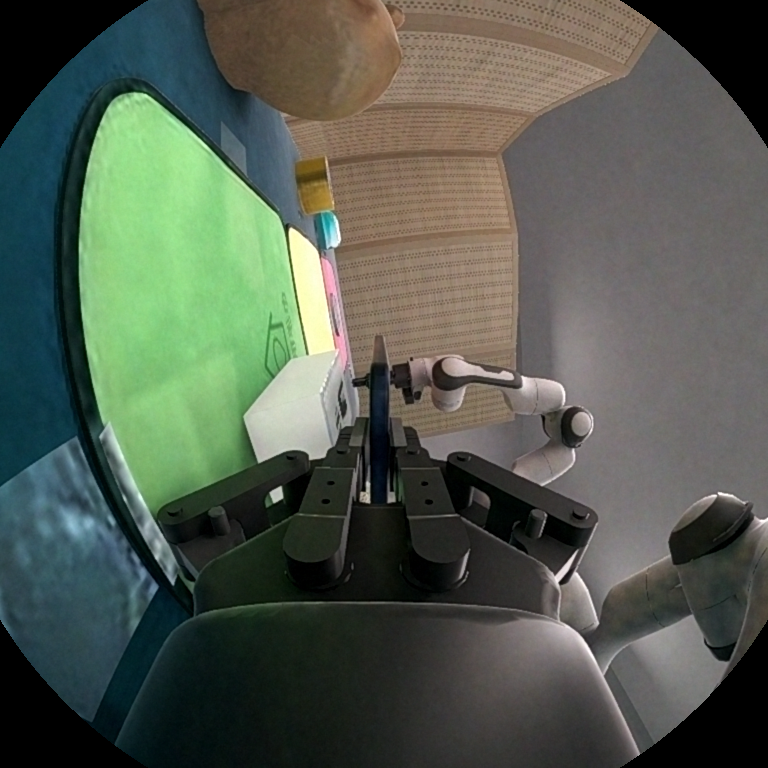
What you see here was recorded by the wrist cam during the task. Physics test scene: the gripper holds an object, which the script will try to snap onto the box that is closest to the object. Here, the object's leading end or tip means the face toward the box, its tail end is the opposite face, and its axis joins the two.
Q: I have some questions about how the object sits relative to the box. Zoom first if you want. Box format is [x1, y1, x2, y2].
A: [200, 290, 460, 550]
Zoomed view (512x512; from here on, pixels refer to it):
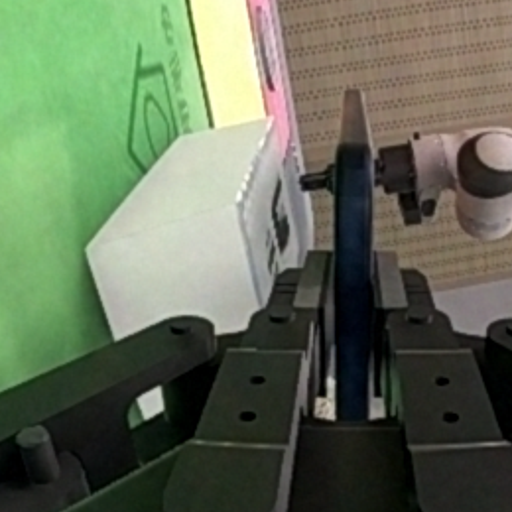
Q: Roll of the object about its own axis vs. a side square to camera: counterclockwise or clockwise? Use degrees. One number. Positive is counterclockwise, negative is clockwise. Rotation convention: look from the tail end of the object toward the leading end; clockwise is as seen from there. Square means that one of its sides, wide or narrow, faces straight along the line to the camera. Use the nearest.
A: 18
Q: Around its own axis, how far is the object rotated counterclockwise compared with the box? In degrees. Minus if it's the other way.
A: -2
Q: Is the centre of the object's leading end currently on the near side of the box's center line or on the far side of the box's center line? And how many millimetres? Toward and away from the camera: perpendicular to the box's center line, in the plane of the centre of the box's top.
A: Hard to tell from this view: somewhere between 14.0 mm to the near side and 10.0 mm to the far side. A closer look or another angle would help.
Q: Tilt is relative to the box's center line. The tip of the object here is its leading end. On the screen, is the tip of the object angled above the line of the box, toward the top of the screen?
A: Yes
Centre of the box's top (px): [278, 231]
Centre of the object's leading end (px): [340, 221]
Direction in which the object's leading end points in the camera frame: [-1.00, -0.01, -0.02]
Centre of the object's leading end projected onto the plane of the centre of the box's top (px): [279, 230]
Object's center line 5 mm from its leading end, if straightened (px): [353, 218]
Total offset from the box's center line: 5.4 mm
